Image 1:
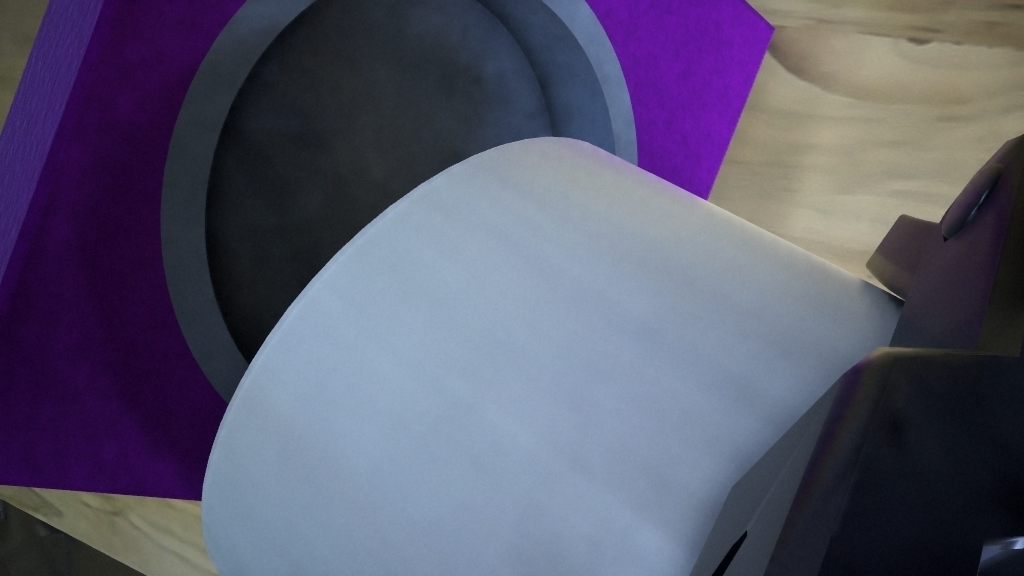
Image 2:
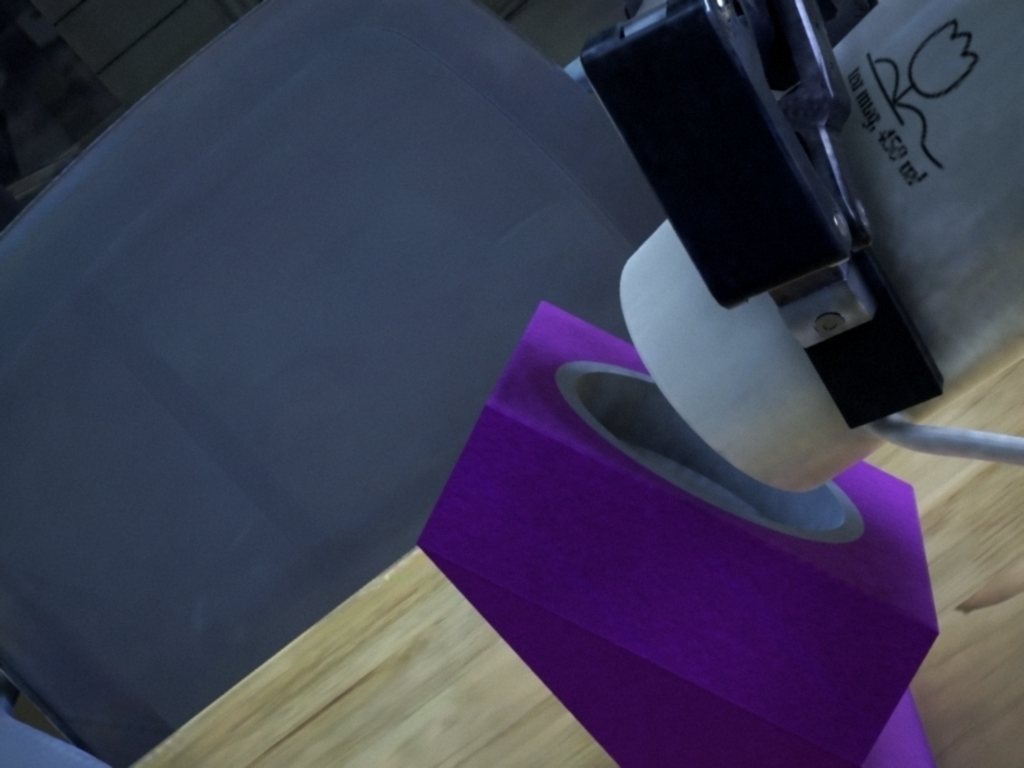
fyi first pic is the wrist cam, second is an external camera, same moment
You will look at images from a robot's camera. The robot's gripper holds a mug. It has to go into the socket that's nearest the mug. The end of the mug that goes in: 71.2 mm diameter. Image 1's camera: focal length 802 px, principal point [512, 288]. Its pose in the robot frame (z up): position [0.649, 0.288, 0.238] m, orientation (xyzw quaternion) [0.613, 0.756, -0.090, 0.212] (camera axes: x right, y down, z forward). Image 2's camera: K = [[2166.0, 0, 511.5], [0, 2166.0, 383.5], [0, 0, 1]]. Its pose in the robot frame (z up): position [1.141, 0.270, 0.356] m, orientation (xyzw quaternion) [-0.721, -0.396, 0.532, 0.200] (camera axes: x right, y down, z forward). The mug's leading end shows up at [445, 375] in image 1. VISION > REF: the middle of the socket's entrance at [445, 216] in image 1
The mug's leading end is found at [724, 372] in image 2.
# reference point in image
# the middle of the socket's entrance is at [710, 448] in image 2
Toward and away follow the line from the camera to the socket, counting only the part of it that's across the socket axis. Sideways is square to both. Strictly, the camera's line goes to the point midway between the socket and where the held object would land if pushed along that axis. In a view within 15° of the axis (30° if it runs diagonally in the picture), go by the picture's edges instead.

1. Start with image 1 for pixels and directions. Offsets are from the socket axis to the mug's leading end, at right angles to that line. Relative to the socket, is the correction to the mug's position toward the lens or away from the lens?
Away from the lens
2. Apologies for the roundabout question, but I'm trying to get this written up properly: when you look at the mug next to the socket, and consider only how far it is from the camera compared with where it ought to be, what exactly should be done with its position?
Move it farther from the camera
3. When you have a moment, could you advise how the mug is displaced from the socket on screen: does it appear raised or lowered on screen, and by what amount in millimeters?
Lowered, 20.1 mm
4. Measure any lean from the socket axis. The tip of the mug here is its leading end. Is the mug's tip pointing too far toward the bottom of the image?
No
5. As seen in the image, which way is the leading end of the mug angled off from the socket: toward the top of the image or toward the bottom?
top
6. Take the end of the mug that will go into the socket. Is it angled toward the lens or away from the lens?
Toward the lens
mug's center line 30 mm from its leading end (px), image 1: [625, 536]
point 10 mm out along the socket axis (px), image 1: [483, 229]
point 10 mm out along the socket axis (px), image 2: [729, 413]
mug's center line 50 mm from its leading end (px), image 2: [884, 240]
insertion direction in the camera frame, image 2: [-0.43, 0.86, 0.28]
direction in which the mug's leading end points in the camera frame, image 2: [-0.66, 0.58, 0.48]
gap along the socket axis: 23.1 mm
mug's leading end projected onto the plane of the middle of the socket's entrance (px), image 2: [678, 457]
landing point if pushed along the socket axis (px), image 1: [361, 321]
